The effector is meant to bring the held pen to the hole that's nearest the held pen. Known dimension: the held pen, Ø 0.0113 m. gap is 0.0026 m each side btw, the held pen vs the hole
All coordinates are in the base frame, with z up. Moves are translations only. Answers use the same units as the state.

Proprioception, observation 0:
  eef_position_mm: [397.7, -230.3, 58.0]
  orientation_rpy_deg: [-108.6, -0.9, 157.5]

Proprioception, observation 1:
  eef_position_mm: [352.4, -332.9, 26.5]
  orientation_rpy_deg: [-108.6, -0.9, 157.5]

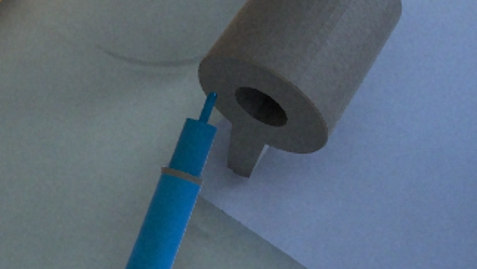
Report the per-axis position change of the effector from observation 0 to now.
[-45.3, -102.6, -31.5]

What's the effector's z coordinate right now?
26.5 mm
